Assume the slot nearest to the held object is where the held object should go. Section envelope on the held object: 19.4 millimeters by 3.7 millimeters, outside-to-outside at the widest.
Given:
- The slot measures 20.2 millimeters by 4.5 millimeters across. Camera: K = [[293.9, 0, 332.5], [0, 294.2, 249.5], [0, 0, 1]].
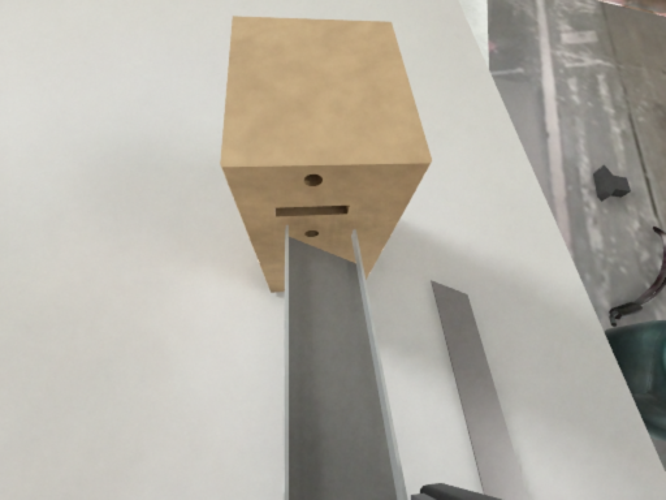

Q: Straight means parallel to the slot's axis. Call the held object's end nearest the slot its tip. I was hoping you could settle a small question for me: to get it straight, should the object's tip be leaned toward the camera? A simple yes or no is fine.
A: Yes
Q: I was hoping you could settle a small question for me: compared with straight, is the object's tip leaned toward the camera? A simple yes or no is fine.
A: No
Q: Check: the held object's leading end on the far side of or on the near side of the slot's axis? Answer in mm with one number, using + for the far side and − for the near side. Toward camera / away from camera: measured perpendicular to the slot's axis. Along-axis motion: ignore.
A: 3.2
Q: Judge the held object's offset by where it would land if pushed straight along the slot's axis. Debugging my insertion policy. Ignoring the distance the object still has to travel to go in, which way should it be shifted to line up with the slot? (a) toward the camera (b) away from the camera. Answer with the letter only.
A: a
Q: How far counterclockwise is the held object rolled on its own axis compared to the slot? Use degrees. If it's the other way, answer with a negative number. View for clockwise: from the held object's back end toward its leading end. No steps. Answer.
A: -8
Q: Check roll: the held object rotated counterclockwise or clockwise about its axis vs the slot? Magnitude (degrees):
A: Clockwise, 8°
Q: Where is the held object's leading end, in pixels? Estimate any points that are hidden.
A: (320, 231)
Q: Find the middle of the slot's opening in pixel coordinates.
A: (312, 211)
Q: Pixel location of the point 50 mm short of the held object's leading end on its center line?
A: (340, 447)
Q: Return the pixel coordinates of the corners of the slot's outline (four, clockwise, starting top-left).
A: (273, 207), (349, 205), (347, 214), (275, 216)
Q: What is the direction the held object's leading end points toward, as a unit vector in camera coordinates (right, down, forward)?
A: [-0.09, -0.78, 0.62]
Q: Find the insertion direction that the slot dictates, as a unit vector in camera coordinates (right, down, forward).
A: [-0.09, -0.91, 0.41]
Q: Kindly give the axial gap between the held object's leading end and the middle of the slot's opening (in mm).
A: 4.8 mm
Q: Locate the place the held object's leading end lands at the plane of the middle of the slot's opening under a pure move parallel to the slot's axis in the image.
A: (319, 216)
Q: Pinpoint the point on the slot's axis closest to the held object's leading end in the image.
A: (313, 226)
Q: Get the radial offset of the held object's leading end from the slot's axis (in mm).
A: 3.8 mm
